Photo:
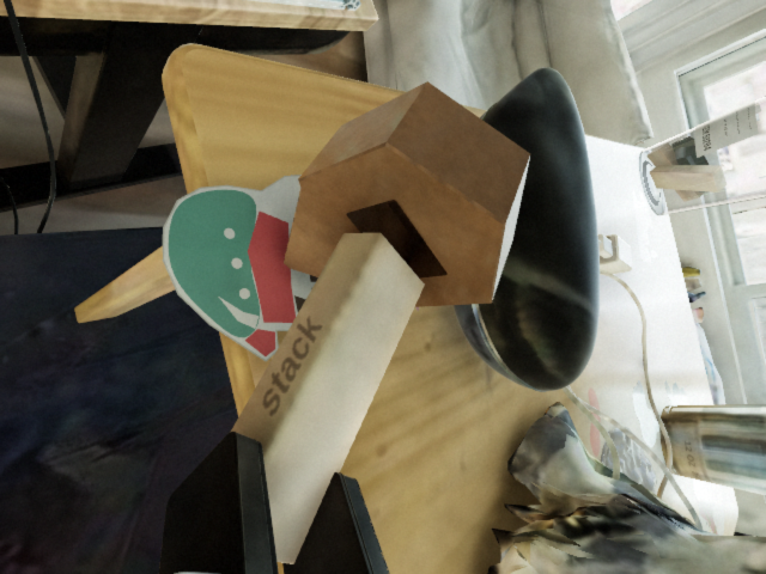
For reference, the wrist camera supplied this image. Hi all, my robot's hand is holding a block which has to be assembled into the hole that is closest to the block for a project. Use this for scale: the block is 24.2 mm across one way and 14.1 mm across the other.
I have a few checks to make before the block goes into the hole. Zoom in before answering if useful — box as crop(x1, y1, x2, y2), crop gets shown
crop(80, 104, 550, 574)
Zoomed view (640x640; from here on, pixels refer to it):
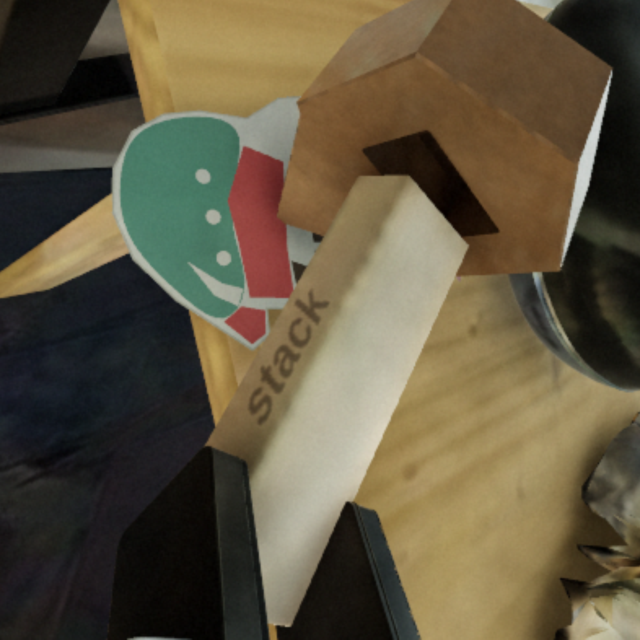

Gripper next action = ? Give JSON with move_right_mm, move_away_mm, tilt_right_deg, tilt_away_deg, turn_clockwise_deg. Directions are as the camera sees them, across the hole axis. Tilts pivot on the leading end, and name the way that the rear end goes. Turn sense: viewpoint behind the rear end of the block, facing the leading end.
{"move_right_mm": 0.9, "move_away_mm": -1.9, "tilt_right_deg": -1, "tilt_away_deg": -10, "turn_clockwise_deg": -6}

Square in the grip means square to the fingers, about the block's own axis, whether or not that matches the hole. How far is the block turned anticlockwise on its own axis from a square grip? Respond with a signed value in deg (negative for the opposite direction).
-9
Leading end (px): (415, 211)
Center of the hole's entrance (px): (431, 191)
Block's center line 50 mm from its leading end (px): (296, 444)
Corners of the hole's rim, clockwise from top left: (360, 149), (428, 129), (501, 232), (434, 240)
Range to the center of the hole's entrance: 11.6 cm
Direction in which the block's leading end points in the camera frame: [0.42, -0.84, 0.36]
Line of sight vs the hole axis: 53 degrees
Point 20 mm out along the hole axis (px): (391, 266)
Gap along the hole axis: 0.0049 m
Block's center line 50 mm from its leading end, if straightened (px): (292, 437)
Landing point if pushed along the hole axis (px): (424, 194)
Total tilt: 10 degrees
